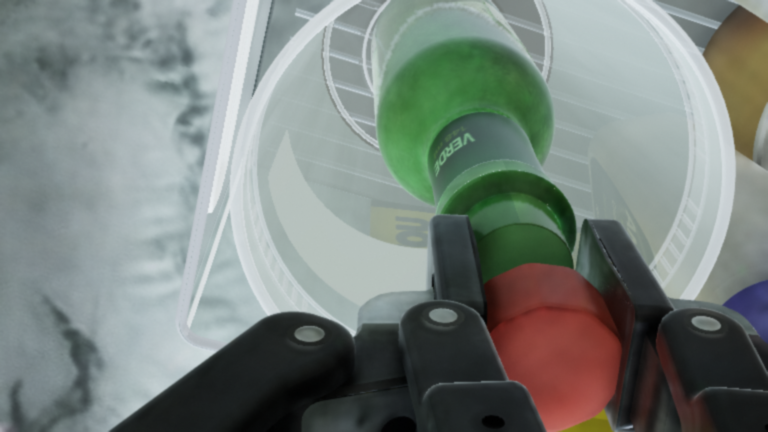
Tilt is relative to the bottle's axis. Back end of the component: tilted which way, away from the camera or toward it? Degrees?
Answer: Toward the camera, 2°

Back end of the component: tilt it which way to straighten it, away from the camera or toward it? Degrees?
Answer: Away from the camera, 2°

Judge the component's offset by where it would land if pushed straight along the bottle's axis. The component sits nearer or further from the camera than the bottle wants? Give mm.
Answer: Further, 2 mm.

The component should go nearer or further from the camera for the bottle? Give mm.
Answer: Nearer, 2 mm.
